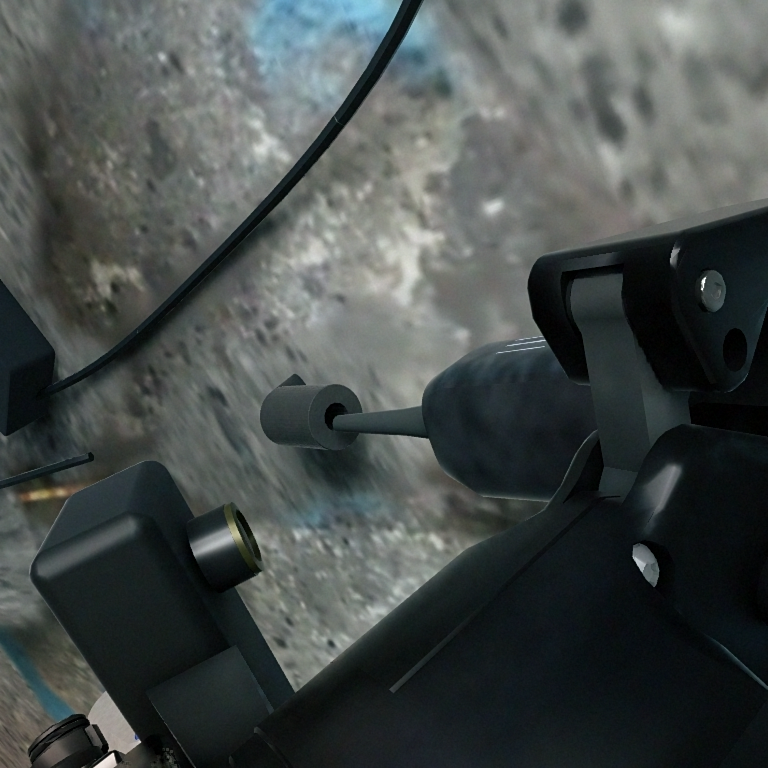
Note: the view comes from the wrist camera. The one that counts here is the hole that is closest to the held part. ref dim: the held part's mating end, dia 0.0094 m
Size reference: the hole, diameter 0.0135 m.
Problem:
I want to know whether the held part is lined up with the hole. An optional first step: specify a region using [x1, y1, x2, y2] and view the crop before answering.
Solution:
[300, 360, 410, 470]
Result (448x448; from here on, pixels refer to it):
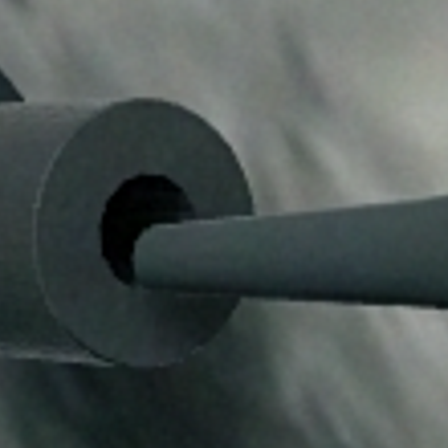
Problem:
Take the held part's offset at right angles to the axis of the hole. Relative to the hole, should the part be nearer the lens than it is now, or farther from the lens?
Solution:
Farther
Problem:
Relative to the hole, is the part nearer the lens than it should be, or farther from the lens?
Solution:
Nearer
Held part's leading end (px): (159, 260)
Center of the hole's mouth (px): (149, 232)
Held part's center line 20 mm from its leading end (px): (280, 256)
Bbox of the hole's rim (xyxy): [99, 173, 197, 292]
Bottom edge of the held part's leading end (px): (159, 295)
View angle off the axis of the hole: 35°
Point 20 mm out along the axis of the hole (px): (256, 235)
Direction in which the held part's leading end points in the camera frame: [-0.68, 0.06, 0.73]
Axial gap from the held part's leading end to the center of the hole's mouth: 6.6 mm
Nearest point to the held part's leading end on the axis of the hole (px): (183, 233)
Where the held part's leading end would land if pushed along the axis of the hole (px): (126, 258)
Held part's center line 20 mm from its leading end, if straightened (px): (269, 264)
